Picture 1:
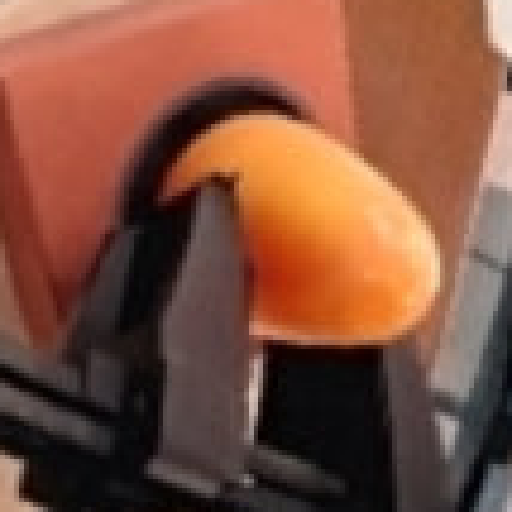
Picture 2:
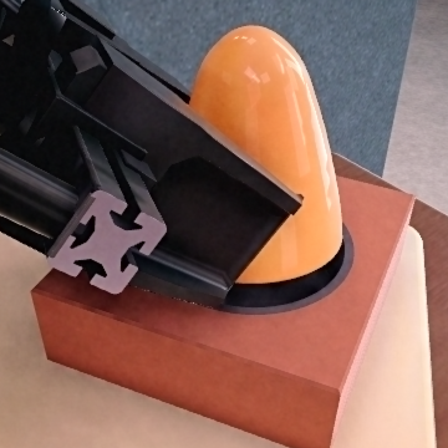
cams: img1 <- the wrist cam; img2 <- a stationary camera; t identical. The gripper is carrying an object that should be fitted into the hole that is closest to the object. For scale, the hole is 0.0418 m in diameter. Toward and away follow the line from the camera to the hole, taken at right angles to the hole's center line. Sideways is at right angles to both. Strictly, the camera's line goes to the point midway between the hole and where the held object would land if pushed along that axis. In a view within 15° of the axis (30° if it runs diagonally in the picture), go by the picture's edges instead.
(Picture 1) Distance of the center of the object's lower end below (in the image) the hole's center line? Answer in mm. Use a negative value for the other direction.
0.3

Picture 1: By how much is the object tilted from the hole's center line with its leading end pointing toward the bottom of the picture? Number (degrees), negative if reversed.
0

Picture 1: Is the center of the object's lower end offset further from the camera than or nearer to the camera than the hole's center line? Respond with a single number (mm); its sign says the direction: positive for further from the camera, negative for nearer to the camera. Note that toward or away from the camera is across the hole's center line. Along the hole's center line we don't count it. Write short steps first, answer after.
Picture 1: leading end at [249, 217], hole at [230, 206]
Picture 2: leading end at [256, 242], hole at [251, 241]
Let g be the gap along the axis, d the offset away from picture 1's camera, and s the offset downward in picture 1
s ≈ 0.3 mm
In picture 1 it looks 3.8 mm out along the axis: 0.64 g + 0.77 d = 3.8
In picture 2 it looks -0.1 mm out along the axis: 0.78 g - 0.56 d - 0.29 s = -0.1
Solving: g = 2.2 mm, d = 3.1 mm
Answer: 3.1

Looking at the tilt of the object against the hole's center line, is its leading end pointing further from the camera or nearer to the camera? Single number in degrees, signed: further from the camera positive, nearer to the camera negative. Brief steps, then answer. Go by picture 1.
If it were straight, the object would be seen about 41° from end-on
It's seen about 32° from end-on
Its rear end leans 41 - 32 = 9° nearer to the camera, so its leading end points further from the camera
Answer: 9

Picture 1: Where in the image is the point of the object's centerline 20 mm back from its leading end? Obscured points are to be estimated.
[312, 246]

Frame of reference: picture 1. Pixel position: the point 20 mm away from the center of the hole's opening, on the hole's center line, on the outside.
[305, 240]

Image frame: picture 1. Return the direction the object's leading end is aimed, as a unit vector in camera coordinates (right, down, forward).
[-0.49, -0.09, 0.87]

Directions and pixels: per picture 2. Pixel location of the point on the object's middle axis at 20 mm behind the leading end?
[254, 156]

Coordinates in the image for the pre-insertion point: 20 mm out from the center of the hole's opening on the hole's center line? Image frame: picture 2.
[254, 164]

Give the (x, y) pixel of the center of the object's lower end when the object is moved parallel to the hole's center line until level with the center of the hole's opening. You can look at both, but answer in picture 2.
[255, 249]

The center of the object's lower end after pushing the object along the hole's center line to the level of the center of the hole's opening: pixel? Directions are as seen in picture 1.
[241, 214]
